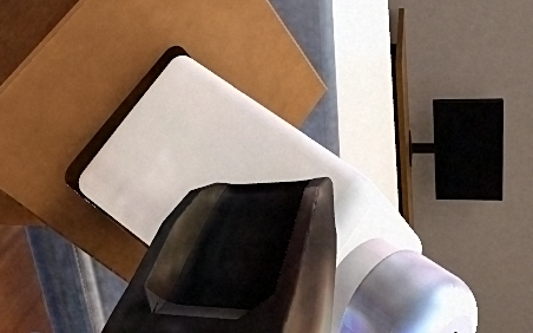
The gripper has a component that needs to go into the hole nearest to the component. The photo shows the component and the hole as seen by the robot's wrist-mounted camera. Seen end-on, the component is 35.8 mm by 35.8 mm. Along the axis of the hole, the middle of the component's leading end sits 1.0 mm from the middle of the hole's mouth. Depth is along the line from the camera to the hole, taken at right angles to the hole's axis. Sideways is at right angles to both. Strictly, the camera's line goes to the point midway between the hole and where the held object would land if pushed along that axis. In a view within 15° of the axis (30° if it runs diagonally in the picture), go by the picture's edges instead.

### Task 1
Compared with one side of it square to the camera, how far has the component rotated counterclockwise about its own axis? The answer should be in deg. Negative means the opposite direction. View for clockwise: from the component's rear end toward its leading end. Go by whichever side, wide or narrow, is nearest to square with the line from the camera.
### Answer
-2.4

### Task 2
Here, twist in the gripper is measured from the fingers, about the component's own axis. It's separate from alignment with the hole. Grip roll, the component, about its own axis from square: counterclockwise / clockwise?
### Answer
Counterclockwise

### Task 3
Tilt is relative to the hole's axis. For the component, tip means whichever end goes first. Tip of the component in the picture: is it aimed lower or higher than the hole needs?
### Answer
higher

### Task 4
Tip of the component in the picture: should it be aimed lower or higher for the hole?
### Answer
lower

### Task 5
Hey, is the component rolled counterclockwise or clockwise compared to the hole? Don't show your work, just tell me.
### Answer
Counterclockwise

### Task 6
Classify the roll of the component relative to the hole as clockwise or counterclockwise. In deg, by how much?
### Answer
Counterclockwise, 3.9°
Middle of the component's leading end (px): (170, 151)
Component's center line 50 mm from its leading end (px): (327, 266)
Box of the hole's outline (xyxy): [57, 39, 255, 259]
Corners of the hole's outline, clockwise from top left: (175, 39), (255, 133), (159, 259), (57, 178)
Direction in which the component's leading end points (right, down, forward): [-0.63, -0.30, 0.72]
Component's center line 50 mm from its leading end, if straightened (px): (334, 251)
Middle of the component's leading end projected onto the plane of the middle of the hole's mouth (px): (168, 150)
